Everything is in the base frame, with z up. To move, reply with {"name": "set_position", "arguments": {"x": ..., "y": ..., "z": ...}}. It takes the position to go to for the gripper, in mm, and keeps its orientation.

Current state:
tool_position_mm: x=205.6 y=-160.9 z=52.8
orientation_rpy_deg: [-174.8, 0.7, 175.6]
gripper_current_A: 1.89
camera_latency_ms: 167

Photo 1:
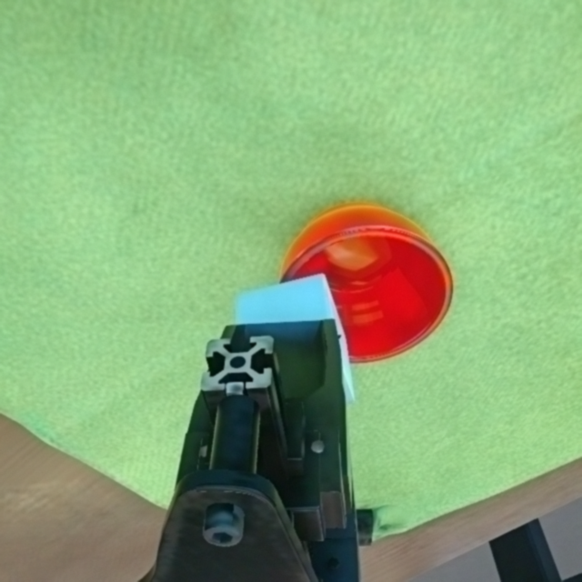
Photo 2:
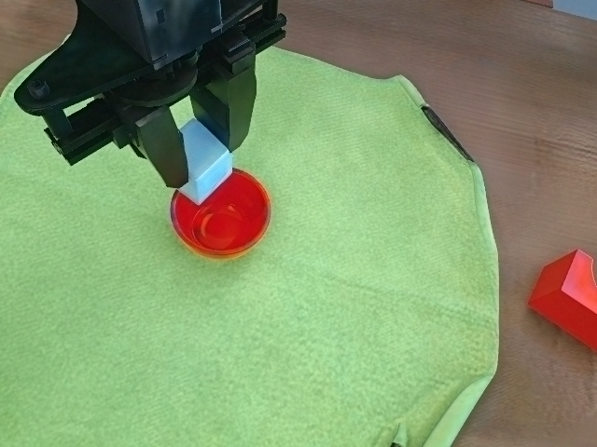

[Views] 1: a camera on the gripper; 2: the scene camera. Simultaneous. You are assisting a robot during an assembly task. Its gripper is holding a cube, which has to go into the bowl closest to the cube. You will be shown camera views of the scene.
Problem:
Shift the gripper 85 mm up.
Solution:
{"name": "set_position", "arguments": {"x": 205.6, "y": -160.9, "z": 137.8}}
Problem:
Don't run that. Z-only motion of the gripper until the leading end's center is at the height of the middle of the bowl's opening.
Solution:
{"name": "set_position", "arguments": {"x": 205.6, "y": -160.9, "z": 49.7}}
